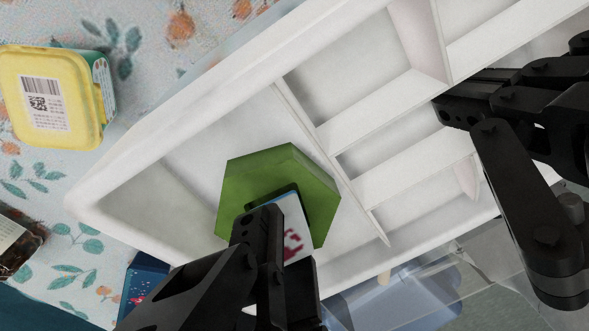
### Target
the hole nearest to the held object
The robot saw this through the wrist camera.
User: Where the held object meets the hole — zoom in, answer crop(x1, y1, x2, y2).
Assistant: crop(220, 150, 340, 270)
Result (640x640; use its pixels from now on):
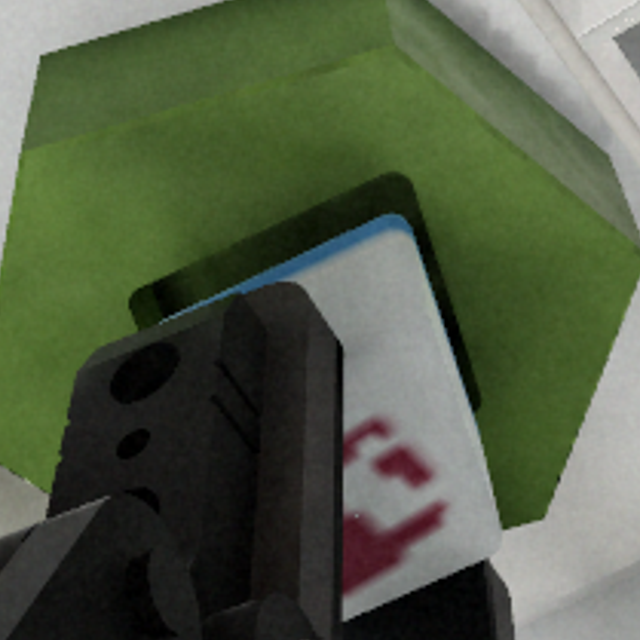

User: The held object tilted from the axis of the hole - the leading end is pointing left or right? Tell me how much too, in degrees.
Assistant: 1° left

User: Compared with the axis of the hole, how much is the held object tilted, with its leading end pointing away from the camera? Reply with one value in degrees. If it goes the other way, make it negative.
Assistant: 1

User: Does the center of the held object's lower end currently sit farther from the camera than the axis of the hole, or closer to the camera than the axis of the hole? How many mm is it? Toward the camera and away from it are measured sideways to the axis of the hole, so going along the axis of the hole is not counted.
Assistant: 2.0 mm farther

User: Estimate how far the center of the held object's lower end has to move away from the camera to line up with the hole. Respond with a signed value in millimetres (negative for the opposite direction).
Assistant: -2.0

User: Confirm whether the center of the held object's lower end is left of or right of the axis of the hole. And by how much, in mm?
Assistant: 0.2 mm right

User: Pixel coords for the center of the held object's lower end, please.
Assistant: [309, 380]

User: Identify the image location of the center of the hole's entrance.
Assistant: [305, 355]

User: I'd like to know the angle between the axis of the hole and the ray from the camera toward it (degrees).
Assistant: 39

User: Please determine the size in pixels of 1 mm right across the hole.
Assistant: 9.7

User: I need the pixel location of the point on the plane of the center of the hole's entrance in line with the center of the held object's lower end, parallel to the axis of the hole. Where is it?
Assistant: [308, 371]

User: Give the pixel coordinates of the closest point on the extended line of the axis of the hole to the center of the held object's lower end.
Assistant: [306, 364]
